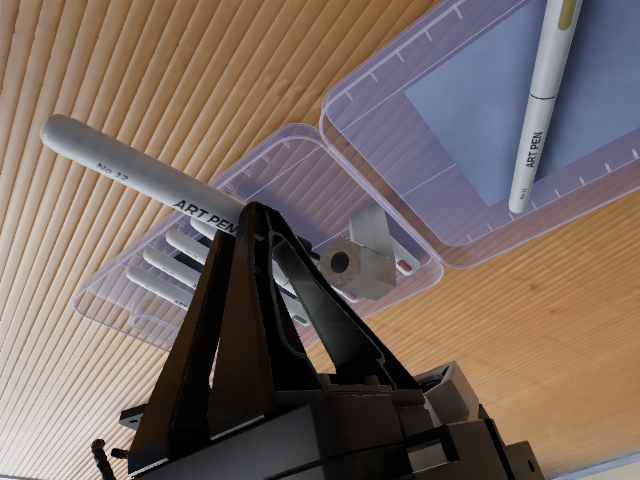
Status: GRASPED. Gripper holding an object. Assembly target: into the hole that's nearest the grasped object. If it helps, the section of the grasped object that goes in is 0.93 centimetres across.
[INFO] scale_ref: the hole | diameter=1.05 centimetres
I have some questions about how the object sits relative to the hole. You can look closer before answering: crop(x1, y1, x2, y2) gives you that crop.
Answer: crop(290, 190, 430, 330)
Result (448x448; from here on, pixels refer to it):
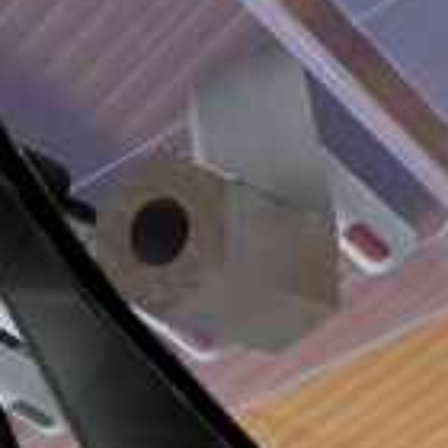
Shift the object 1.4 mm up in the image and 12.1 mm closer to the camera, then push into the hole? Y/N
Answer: No. That move goes the wrong way. Tilt the object's tail end 4 degrees down in the image and 9 degrees closer to the camera, pivoting on its leading end. Shift the object 1.4 mm up in the image and 12.1 mm farther from the camera. Then slide it straight in.
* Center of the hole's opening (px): [159, 231]
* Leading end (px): [94, 219]
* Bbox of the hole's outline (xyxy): [130, 197, 188, 266]
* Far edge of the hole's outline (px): [132, 222]
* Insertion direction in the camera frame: [0.58, 0.24, 0.77]
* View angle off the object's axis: 48 degrees
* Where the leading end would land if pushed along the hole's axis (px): [220, 264]
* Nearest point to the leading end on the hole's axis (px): [30, 184]
